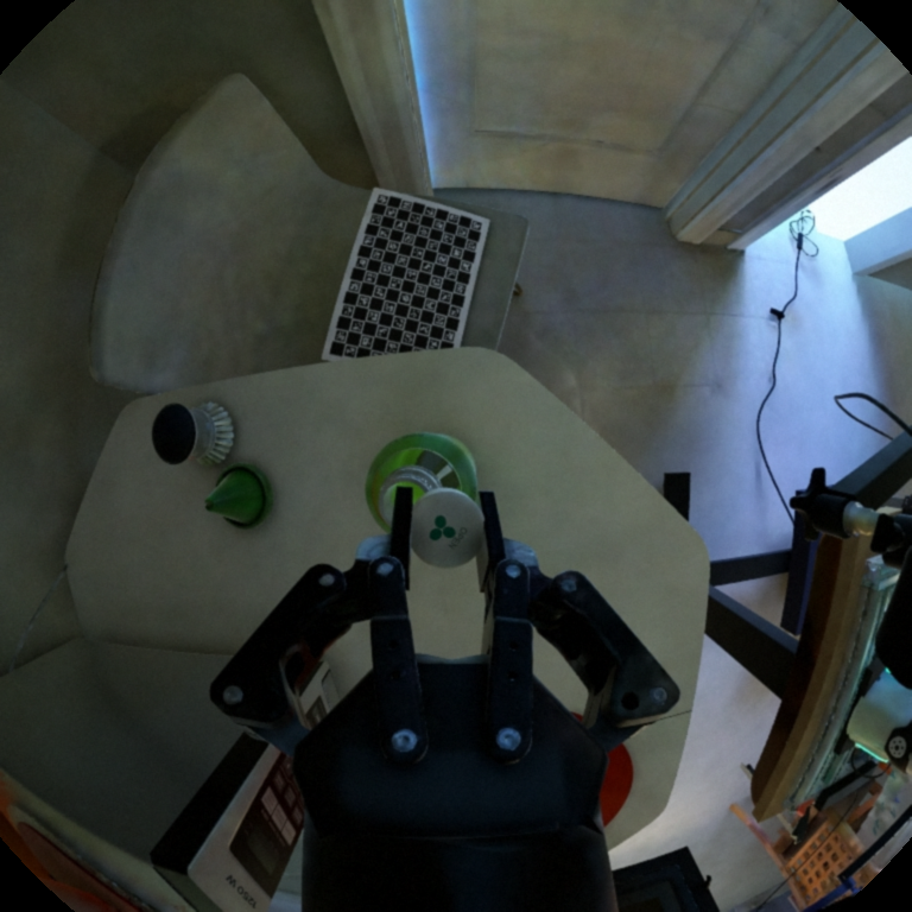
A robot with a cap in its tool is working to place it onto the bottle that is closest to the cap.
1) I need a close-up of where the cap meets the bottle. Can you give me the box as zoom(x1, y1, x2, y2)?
zoom(340, 390, 570, 620)
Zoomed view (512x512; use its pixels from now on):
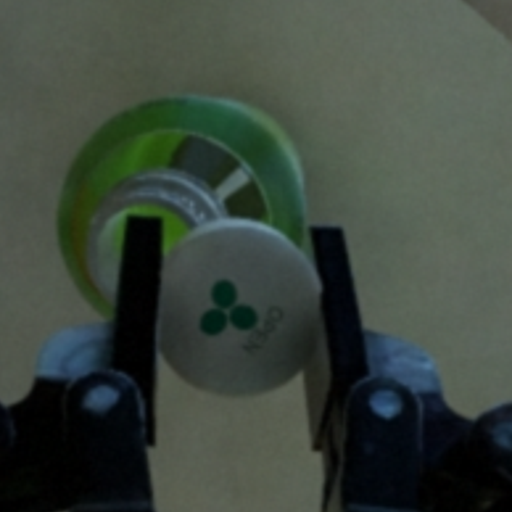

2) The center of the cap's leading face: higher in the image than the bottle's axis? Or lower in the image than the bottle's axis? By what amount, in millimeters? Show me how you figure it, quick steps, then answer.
Leading end at [232, 298], bottle at [146, 256]
Gap along the axis ≈ 12.0 mm
Pushed straight on, it lands at [236, 285]
Its miss has a component of 28.2 px down in the image
Scale that way ≈ 4.93 px/mm
Offset = 28.2 / 4.93 = 5.7 mm
Final answer: 5.7 mm lower

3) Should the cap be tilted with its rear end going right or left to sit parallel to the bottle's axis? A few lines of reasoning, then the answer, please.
Leading end at [232, 298]
10 mm back along its center line: [236, 307]
If it were straight, that would be at [229, 309]
The difference has a component of 6.9 px right
At about 5.7 px/mm, that's 6.9 / 5.7 = 1.2 mm
Its rear end leans asin(1.2 / 10) = 7° that way, so its leading end points left
Final answer: left

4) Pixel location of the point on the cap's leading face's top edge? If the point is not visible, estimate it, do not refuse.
[232, 217]

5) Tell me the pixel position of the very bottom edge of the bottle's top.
[147, 317]

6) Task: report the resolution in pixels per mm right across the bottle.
4.9

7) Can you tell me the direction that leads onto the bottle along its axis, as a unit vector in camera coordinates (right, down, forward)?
[0.03, -0.04, 1.00]
